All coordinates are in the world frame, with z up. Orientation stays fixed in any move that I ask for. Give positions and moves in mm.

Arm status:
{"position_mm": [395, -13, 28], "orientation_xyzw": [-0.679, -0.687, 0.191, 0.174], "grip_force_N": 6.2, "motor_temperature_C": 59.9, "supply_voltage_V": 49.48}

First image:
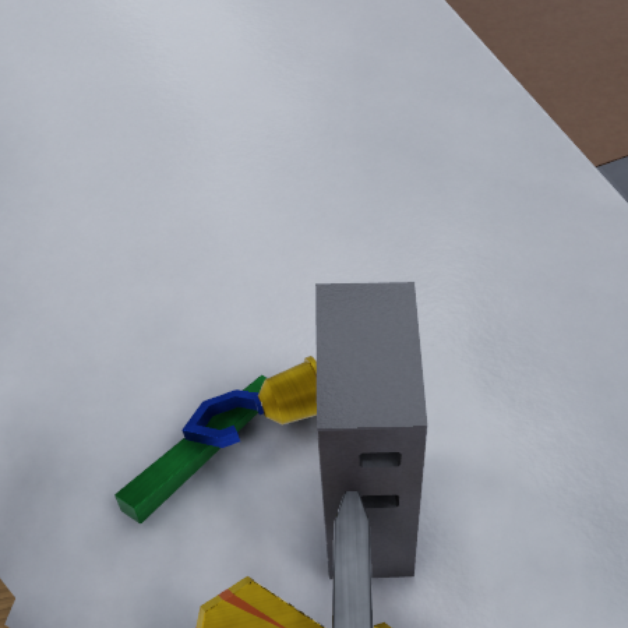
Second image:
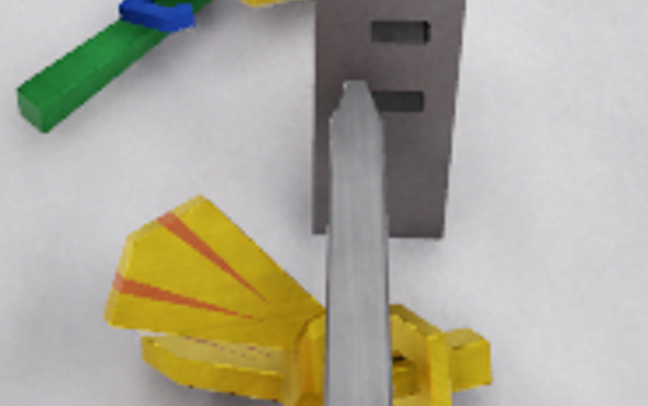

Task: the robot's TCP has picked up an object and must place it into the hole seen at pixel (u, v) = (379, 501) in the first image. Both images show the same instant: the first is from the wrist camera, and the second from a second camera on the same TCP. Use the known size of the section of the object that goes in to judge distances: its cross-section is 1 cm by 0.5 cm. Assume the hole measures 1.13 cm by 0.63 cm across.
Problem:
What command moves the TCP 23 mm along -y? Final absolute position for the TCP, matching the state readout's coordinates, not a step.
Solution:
[395, -36, 28]
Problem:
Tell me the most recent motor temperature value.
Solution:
59.9 C
